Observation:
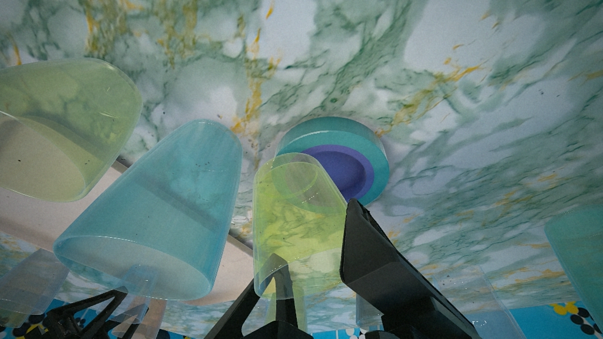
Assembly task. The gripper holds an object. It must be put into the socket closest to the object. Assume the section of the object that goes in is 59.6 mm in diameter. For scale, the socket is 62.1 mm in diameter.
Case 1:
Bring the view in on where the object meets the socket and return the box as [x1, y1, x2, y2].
[200, 80, 440, 320]
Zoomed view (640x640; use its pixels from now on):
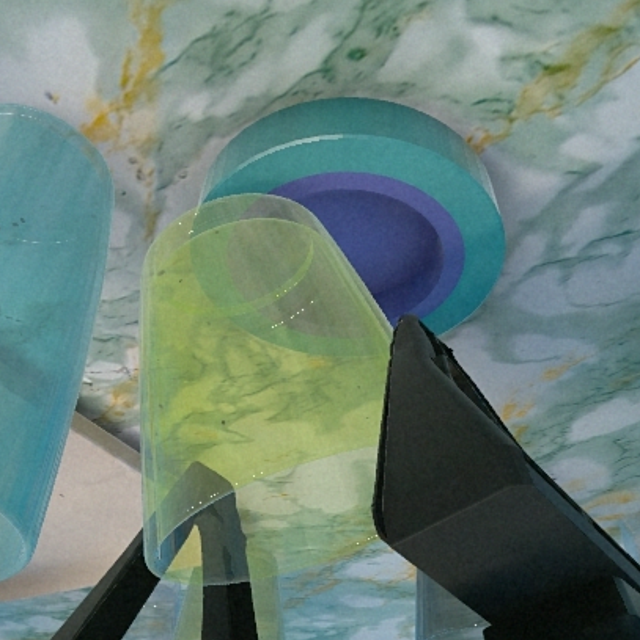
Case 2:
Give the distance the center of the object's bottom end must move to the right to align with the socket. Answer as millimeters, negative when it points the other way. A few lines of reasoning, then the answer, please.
Leading end at (233, 257), socket at (343, 265)
Gap along the axis ≈ 9.3 mm
Pushed straight in, it lands at (237, 236)
Its miss has a component of 108.2 px to the left
Scale that way ≈ 3.18 px/mm
Offset = 108.2 / 3.18 = 34.0 mm
So: 34.0
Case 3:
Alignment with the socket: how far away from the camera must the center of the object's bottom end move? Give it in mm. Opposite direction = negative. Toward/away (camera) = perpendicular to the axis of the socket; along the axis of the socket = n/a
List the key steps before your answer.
Leading end at (233, 257), socket at (343, 265)
Gap along the axis ≈ 9.3 mm
Pushed straight in, it lands at (237, 236)
Its miss has a component of 20.8 px nearer to the camera
Scale that way ≈ 2.27 px/mm
Offset = 20.8 / 2.27 = 9.2 mm
So: 9.2
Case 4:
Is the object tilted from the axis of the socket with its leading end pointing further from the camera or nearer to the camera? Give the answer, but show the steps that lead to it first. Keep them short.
If it were straight, the object would be seen about 46° from end-on
It's seen about 51° from end-on
Its tail end leans 51 - 46 = 5° further from the camera, so its leading end points nearer to the camera
So: nearer
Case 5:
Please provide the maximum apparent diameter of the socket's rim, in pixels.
197 px
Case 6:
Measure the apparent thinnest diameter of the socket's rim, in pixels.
138 px
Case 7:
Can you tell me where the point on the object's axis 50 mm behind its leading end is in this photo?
(280, 405)
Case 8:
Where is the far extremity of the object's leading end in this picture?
(233, 311)
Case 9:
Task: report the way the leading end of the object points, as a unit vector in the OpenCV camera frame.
[-0.27, -0.72, 0.64]
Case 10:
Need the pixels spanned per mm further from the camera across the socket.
2.2
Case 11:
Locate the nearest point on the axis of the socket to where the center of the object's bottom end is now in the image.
(343, 286)
